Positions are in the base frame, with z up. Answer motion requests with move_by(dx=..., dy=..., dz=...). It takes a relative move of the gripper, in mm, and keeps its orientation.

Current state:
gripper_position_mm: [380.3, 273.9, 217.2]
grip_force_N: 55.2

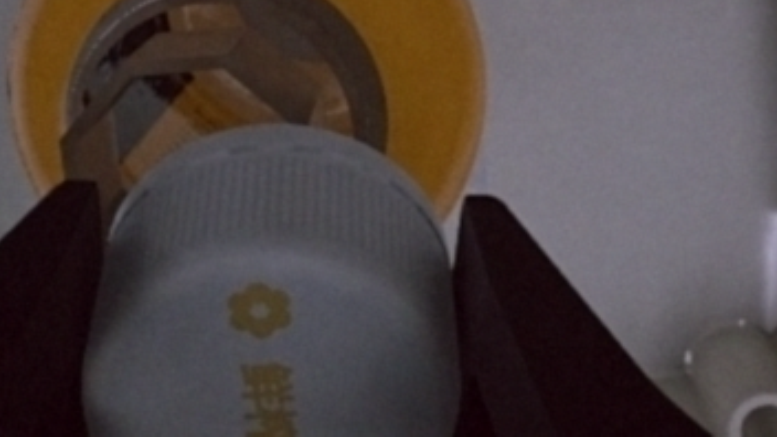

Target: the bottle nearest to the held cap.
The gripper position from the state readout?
[380.3, 273.9, 217.2]
